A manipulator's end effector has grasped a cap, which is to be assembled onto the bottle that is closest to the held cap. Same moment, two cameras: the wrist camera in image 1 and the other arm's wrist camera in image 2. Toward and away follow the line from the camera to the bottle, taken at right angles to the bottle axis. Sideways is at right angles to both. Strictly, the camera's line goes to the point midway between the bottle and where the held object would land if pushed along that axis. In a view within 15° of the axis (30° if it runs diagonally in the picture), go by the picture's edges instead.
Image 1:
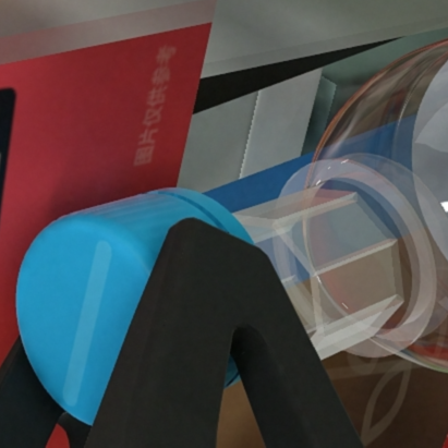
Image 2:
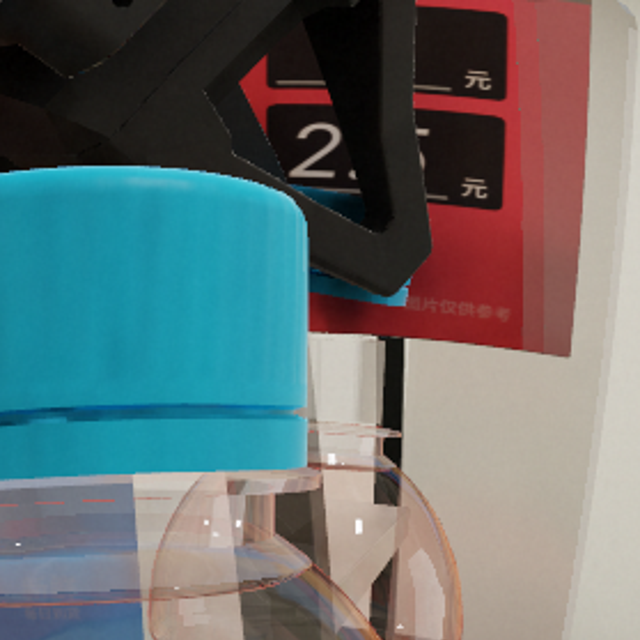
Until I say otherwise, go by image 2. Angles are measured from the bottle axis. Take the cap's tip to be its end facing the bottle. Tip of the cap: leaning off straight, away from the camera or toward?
Away

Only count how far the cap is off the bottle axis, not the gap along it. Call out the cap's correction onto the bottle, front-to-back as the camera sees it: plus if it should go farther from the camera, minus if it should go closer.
-5.3 mm

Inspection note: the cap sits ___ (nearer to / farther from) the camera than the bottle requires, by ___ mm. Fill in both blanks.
Farther from, 5.3 mm
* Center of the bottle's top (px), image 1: (262, 291)
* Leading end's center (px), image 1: (183, 289)
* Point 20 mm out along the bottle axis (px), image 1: (156, 333)
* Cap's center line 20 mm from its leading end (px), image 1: (89, 324)
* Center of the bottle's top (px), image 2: (314, 335)
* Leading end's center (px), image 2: (321, 287)
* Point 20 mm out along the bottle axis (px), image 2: (316, 240)
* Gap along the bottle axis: 0.0106 m
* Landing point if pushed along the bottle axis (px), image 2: (320, 337)
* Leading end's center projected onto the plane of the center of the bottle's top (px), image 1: (237, 269)

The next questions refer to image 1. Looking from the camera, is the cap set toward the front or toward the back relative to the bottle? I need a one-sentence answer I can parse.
It is set toward the back.

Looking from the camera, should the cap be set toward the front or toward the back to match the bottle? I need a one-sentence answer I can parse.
It should be set toward the front.
